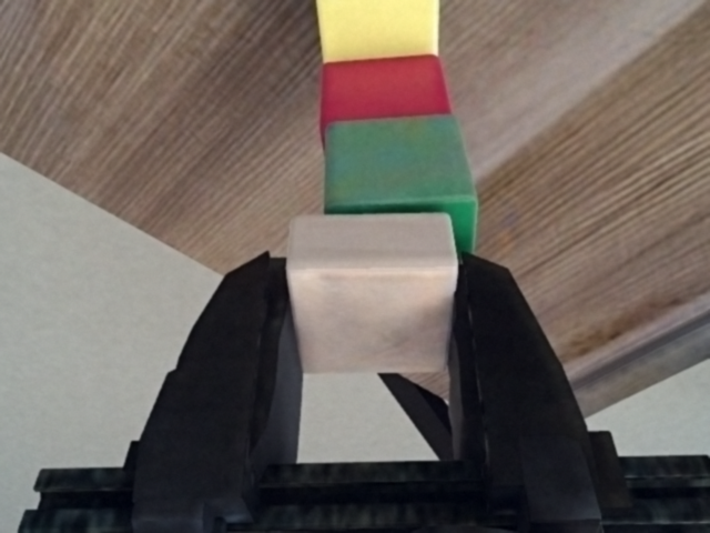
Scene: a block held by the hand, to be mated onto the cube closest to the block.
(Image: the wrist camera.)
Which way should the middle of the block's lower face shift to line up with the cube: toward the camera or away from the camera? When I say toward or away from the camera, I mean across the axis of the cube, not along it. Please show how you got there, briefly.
Leading end at (371, 268), cube at (401, 258)
Gap along the axis ≈ 2.9 mm
Pushed straight on, it lands at (370, 258)
Its miss has a component of 2.2 px toward the camera
Scale that way ≈ 3.51 px/mm
Offset = 2.2 / 3.51 = 0.6 mm
Answer: Away
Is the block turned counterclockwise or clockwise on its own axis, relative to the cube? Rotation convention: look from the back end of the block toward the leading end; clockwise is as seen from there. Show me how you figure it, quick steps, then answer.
Across its leading end, its midline runs from (298, 269) to (444, 267)
Matched to the cube, that would run from (298, 271) to (444, 265)
So it's rolled about 2° clockwise
Answer: Clockwise
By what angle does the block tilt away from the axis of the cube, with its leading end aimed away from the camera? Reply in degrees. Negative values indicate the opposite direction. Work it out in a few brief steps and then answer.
If it were straight, the block would be seen about 46° from end-on
It's seen about 45° from end-on
Its back end leans 46 - 45 = 1° toward the camera, so its leading end points away from the camera
Answer: 1
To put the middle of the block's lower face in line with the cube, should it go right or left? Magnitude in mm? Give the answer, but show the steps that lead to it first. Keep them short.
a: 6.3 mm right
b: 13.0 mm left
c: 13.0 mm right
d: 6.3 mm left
Leading end at (371, 268), cube at (401, 258)
Gap along the axis ≈ 2.9 mm
Pushed straight on, it lands at (370, 258)
Its miss has a component of 31.0 px left
Scale that way ≈ 4.93 px/mm
Offset = 31.0 / 4.93 = 6.3 mm
Answer: a
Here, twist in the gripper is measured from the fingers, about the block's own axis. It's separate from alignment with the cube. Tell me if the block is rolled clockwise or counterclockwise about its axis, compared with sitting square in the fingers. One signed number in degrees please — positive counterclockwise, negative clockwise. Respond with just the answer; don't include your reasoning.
-1
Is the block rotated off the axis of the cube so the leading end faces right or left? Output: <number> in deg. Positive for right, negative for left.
0
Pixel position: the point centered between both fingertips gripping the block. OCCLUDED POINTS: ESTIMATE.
(371, 291)
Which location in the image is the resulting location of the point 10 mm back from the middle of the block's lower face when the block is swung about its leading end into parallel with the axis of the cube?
(372, 306)
